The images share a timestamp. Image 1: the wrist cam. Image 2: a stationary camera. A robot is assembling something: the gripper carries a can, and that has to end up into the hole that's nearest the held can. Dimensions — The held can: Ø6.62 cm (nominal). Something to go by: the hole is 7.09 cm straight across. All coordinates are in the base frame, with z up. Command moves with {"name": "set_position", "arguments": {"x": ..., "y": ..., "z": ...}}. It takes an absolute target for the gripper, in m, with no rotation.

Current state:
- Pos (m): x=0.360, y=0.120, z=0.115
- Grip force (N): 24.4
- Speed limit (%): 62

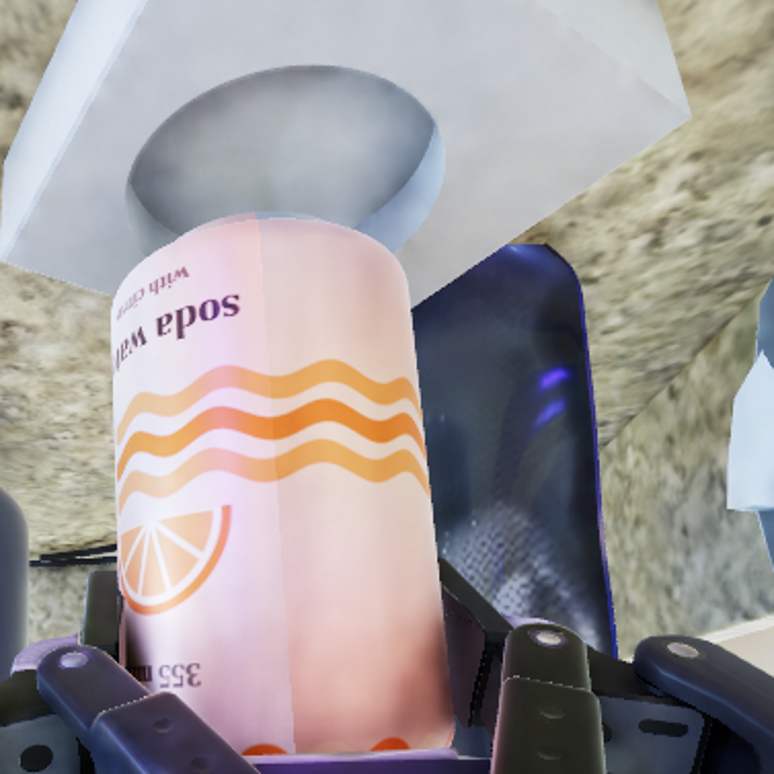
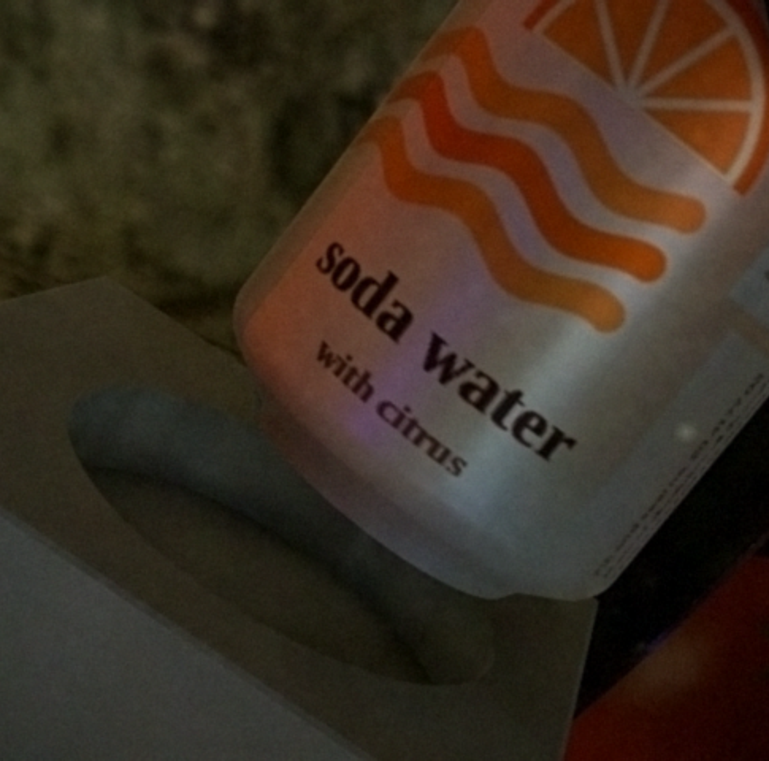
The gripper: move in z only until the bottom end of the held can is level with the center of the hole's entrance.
{"name": "set_position", "arguments": {"x": 0.360, "y": 0.120, "z": 0.102}}
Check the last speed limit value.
62%
